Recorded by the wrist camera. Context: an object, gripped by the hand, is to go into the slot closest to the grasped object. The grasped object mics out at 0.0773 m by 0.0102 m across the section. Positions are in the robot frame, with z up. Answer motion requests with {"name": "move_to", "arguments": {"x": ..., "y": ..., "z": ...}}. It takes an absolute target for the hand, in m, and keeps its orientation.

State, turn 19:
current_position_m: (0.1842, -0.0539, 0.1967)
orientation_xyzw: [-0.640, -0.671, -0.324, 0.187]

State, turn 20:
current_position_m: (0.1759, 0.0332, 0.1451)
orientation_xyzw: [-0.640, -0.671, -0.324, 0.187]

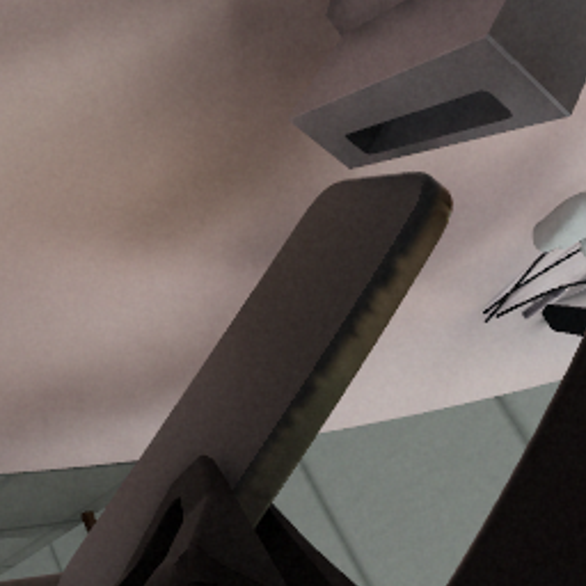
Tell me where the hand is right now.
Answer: (0.1759, 0.0332, 0.1451)
